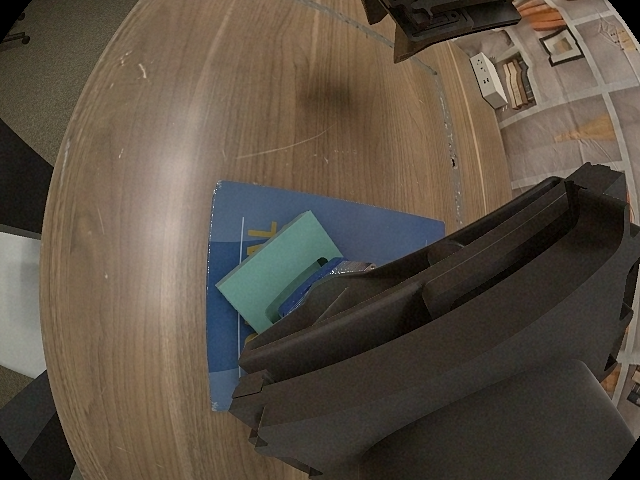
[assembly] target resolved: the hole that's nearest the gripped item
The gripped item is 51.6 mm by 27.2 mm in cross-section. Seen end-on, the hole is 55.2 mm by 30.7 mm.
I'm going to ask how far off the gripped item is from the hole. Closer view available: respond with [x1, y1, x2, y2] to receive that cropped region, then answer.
[220, 200, 390, 370]
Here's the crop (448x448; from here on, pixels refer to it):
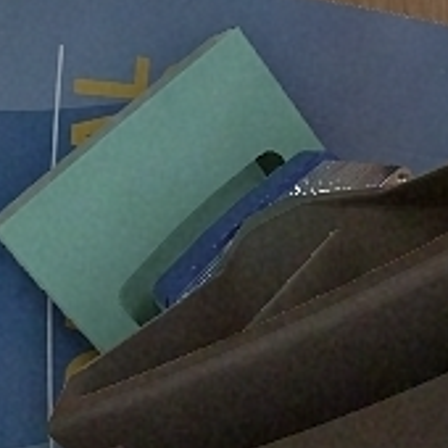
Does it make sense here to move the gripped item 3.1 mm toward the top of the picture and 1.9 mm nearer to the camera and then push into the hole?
Not yet. That move goes the wrong way. Swing the gripped item's rear end 4° toward the top of the picture, pivoting on its leading end. Shift the gripped item 3.1 mm toward the bottom of the picture and 1.9 mm nearer to the camera. Then guide it straight in.
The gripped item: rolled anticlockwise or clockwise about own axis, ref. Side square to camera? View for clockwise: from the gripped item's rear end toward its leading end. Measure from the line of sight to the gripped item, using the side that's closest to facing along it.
clockwise
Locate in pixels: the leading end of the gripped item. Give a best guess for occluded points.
[256, 252]
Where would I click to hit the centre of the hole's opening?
[229, 259]
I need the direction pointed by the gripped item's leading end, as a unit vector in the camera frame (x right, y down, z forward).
[-0.45, 0.02, 0.89]
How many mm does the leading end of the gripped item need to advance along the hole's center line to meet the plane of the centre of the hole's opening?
8.9 mm
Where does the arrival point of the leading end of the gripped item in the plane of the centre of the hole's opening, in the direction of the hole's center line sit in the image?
[239, 248]
